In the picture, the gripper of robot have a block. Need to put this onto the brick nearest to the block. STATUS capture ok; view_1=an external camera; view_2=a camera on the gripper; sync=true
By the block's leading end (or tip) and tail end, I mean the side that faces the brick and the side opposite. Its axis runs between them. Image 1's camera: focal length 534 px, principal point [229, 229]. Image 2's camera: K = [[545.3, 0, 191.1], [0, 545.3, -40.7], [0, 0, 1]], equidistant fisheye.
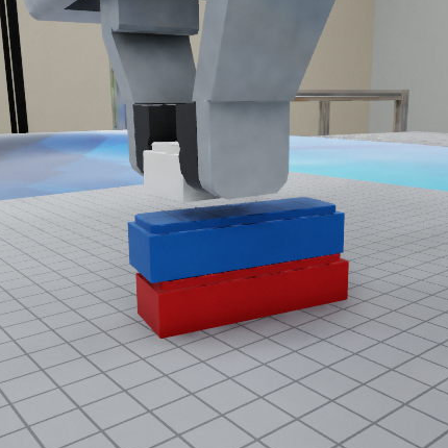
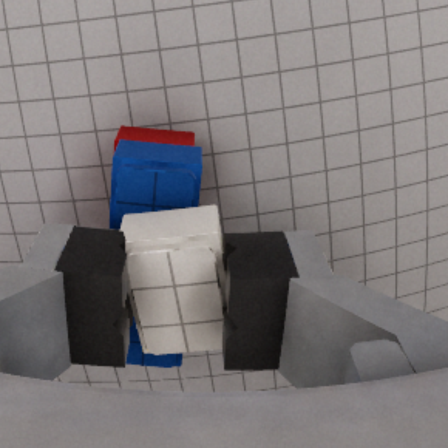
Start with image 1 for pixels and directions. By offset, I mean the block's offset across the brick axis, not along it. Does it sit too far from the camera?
Yes.
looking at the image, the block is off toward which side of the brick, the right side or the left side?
the left side
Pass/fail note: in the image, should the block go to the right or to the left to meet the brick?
To the right
